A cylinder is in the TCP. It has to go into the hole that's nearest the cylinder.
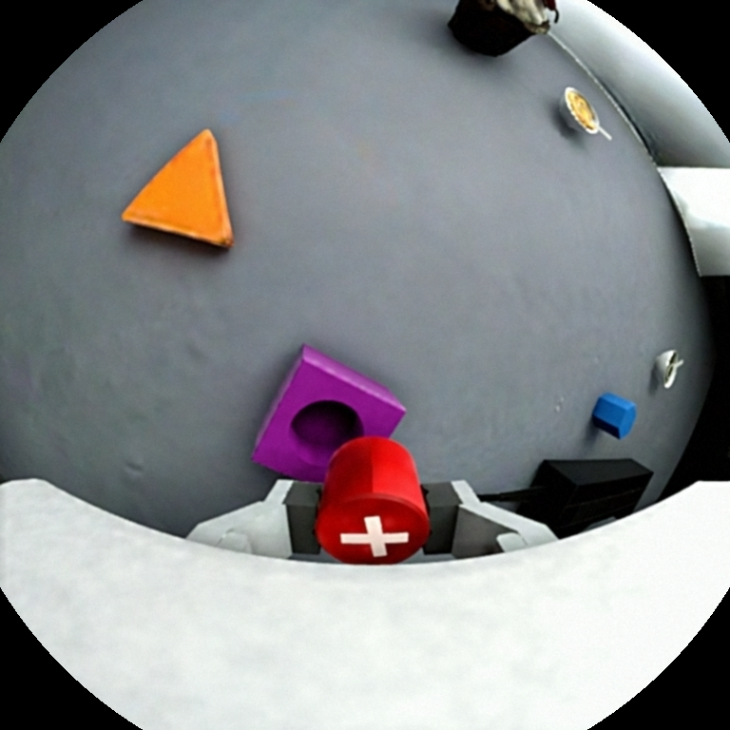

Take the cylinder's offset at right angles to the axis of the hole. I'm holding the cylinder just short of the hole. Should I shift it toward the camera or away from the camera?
I should shift it toward the camera.
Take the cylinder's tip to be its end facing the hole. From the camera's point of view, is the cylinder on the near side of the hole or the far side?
The far side.
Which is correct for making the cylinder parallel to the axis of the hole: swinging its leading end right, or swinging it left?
Left
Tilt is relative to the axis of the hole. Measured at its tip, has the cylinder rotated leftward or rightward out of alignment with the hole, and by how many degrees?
Rightward, 12°
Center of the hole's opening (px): (326, 435)
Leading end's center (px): (371, 473)
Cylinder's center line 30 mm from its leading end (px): (372, 535)
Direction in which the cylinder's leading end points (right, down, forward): [0.01, -0.25, 0.97]
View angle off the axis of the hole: 29°
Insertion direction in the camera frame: [-0.20, -0.25, 0.95]
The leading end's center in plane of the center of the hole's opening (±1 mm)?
No
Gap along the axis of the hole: 25 mm
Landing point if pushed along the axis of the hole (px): (358, 440)
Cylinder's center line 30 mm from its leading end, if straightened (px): (395, 533)
